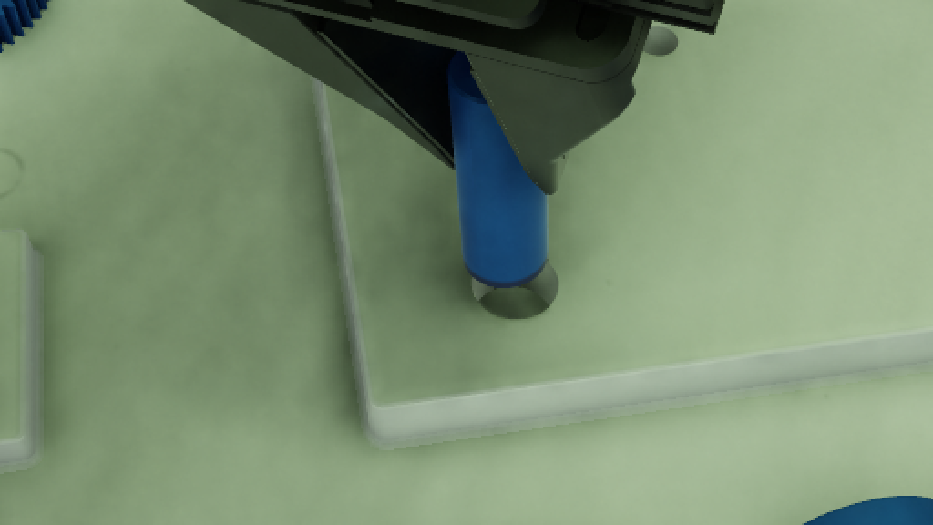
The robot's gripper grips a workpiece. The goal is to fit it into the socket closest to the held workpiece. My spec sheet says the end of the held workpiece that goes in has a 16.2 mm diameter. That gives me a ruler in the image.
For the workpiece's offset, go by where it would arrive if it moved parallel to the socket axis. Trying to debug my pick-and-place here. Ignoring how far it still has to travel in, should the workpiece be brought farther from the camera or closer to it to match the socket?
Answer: Farther

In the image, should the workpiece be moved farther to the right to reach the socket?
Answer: Yes

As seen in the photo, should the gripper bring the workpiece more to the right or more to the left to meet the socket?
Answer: It should bring it more to the right.

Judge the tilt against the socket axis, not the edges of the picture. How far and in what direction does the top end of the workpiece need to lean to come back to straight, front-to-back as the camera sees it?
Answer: 3° toward the camera

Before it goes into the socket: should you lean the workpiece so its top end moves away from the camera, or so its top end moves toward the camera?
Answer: toward

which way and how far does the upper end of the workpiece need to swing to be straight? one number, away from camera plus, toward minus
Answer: -3°

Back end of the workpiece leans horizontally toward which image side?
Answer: Left
